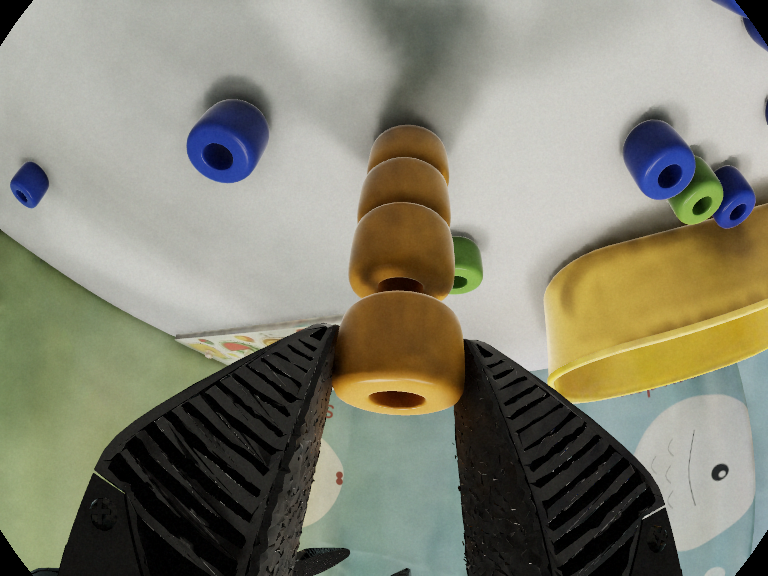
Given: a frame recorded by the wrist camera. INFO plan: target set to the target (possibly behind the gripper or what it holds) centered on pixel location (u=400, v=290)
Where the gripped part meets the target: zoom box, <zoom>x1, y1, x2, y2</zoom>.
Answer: <zoom>270, 220, 520, 470</zoom>
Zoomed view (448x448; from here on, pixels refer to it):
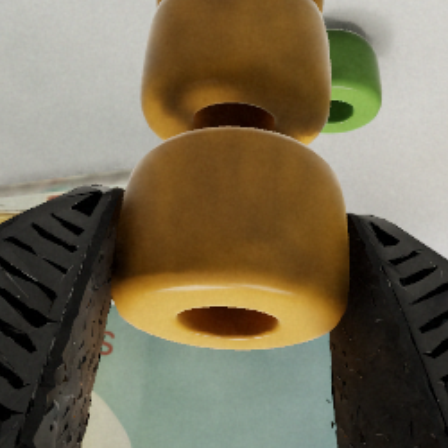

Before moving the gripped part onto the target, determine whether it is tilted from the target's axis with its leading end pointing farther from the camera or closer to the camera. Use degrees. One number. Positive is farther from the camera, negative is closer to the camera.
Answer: 8

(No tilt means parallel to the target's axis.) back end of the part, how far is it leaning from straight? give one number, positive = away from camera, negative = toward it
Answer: -8°

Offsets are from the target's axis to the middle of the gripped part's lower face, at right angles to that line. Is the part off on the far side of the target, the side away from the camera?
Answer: No

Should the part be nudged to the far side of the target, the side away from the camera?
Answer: Yes
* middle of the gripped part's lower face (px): (235, 183)
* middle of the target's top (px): (233, 126)
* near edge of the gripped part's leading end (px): (239, 119)
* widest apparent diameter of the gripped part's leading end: 203 px
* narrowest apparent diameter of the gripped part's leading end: 109 px
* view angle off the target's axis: 60°
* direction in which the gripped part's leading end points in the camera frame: [0.08, -0.79, 0.61]
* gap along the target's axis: 9.8 mm
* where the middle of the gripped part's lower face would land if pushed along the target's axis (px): (238, 118)
